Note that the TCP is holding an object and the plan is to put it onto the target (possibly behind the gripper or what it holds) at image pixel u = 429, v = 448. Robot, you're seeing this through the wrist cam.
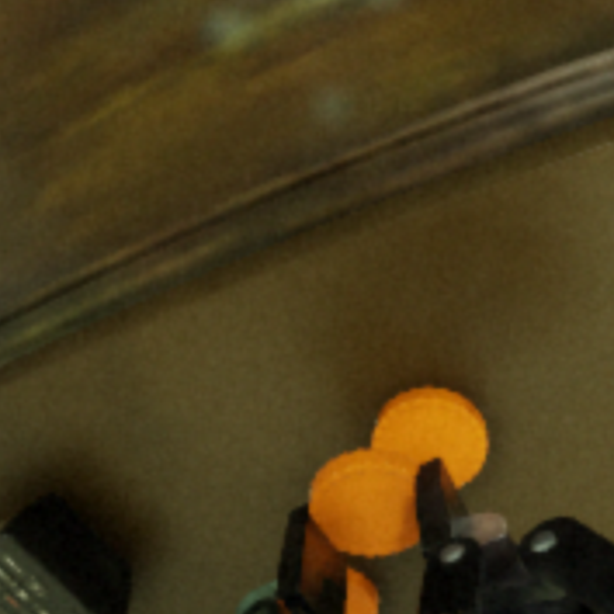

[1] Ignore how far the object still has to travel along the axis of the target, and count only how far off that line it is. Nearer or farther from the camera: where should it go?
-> nearer

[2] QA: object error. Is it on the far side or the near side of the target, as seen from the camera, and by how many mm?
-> Far side, 2.4 mm

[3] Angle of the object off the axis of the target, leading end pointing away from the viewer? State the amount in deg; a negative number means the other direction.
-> -4

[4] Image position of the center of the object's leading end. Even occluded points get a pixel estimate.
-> (372, 496)

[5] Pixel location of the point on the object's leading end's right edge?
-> (434, 497)

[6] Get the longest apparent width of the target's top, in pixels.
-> 115

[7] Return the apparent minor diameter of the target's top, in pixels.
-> 95

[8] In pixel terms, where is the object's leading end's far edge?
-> (368, 539)

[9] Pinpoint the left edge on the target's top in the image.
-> (371, 441)

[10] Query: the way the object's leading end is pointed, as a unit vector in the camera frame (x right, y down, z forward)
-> [-0.12, -0.49, 0.86]

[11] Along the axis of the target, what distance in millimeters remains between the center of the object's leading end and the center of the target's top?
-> 21.0 mm

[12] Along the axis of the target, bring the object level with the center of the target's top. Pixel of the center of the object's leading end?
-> (379, 449)

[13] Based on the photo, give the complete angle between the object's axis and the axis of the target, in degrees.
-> 9
